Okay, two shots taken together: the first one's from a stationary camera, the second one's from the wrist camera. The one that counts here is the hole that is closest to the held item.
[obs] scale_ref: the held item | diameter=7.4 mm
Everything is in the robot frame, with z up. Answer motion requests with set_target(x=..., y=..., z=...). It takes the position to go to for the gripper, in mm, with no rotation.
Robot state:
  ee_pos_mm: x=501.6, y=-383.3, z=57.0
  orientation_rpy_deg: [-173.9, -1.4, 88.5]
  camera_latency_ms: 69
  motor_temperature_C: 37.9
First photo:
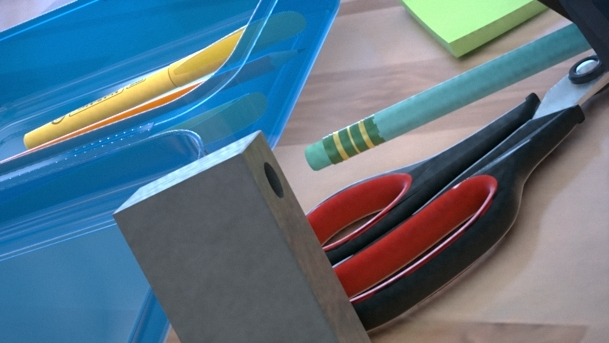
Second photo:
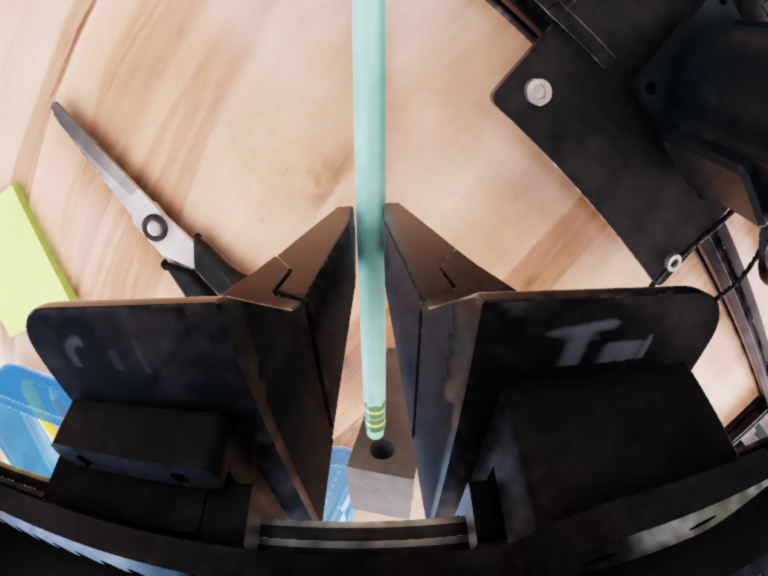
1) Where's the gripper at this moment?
x=501.6, y=-383.3, z=57.0

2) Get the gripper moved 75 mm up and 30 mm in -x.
set_target(x=471.6, y=-383.3, z=132.0)
